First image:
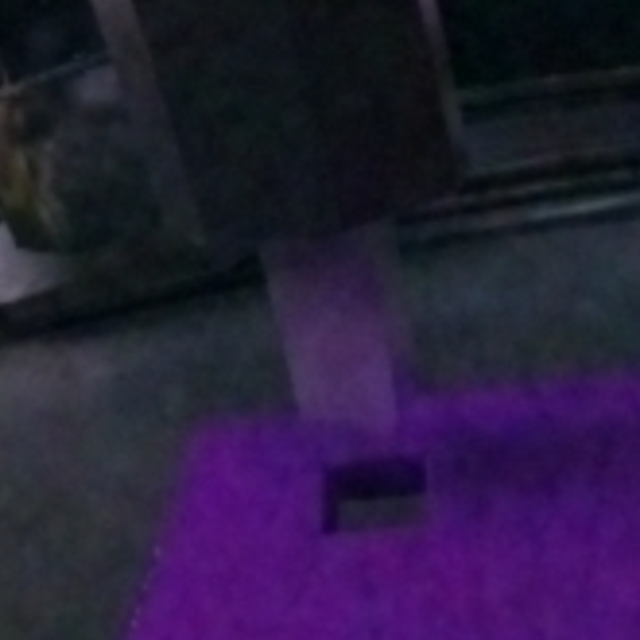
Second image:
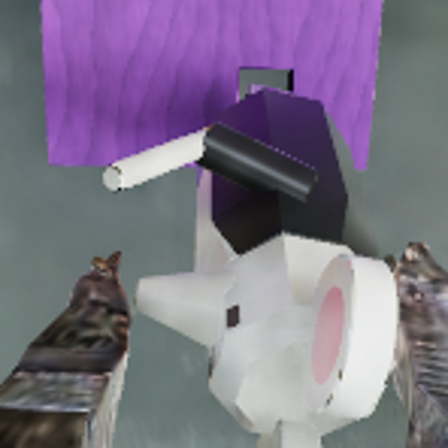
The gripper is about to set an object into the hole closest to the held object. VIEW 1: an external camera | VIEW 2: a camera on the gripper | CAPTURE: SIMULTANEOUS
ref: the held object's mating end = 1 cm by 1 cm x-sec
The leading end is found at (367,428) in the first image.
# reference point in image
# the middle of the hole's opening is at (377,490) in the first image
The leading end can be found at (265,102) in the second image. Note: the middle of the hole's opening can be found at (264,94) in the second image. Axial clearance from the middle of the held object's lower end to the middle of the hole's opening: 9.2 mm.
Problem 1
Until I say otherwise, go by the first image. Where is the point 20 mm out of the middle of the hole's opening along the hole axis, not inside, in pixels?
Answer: (346,327)

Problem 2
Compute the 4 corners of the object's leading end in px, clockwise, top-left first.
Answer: (340,409), (413,408), (398,450), (319,450)

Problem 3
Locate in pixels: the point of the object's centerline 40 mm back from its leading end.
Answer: (273,21)

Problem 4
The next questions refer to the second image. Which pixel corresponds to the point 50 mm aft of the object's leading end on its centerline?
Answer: (283,234)

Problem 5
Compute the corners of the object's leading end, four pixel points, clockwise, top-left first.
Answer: (252,81), (289,89), (279,123), (242,115)

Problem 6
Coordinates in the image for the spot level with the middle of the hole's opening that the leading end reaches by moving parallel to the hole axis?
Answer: (263,87)

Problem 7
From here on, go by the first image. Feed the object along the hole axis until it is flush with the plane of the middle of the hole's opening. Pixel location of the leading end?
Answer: (380,498)

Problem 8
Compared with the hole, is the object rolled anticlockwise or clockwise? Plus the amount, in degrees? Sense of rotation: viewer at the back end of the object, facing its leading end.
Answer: Clockwise, 12 degrees

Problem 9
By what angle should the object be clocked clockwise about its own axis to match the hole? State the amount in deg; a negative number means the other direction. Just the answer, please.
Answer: -12

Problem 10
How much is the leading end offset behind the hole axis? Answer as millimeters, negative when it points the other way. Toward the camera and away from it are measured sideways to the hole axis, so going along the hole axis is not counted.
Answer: -1.5

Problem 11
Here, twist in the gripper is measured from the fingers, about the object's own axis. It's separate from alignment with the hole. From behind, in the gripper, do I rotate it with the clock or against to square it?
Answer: against

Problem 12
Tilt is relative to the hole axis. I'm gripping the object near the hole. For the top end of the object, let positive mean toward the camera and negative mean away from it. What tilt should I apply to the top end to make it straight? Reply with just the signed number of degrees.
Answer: 4

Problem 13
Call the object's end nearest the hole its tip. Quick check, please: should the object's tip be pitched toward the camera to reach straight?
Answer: No

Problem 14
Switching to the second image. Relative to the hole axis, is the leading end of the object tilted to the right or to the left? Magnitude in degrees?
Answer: Right, 1 degree

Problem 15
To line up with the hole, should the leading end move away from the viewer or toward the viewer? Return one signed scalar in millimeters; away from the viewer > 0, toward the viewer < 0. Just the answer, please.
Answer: 1.5
